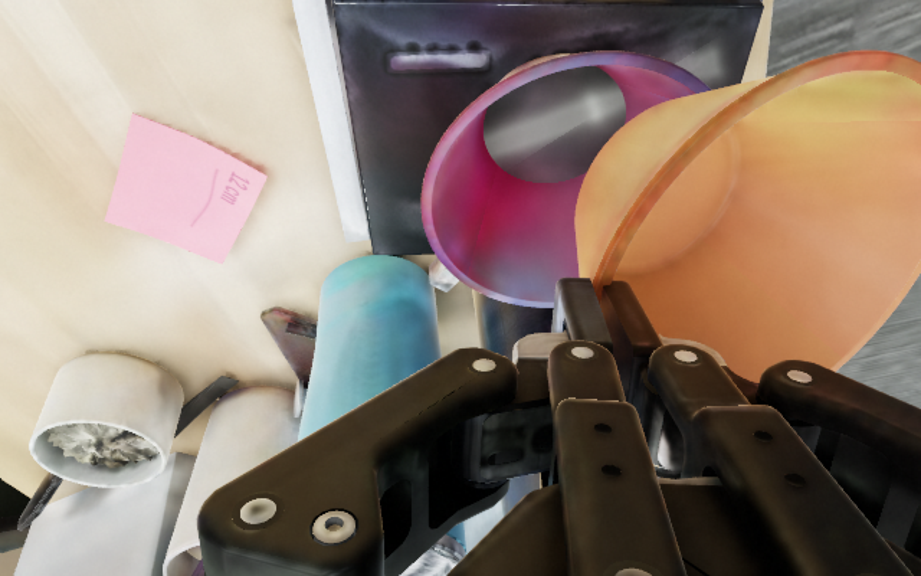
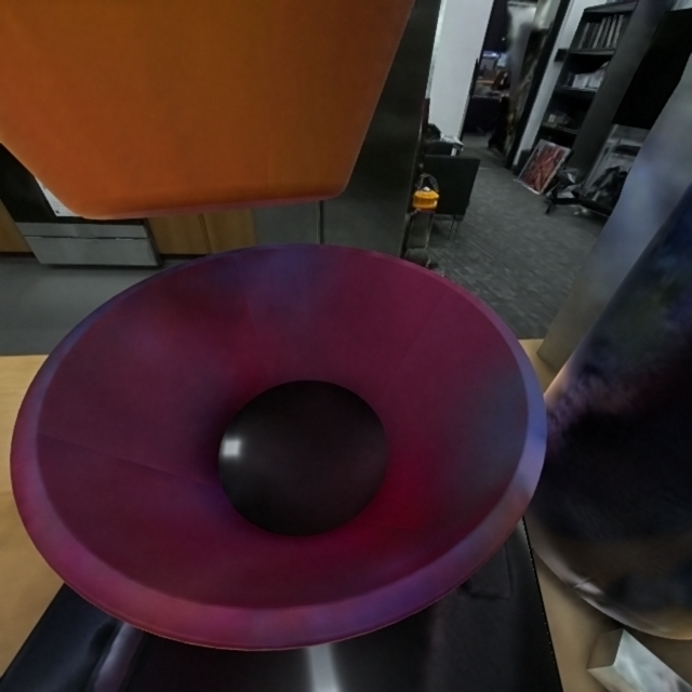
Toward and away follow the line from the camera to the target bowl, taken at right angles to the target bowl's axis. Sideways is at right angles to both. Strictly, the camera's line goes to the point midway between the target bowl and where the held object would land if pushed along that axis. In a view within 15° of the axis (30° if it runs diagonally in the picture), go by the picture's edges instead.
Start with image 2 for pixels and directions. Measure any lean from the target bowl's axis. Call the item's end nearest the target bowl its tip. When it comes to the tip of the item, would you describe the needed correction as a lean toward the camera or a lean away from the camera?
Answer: Away
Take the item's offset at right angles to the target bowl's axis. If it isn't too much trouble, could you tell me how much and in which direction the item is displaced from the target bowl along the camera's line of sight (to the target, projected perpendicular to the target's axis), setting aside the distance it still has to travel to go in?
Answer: 26 mm away from the camera
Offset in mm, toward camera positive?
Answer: -26 mm
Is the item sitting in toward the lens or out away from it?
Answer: out
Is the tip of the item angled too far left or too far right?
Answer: Too far right
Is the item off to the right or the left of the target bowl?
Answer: It's off to the left.
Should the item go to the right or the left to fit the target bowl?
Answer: It should go to the right.
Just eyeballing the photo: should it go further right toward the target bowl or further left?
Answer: It should go further right.
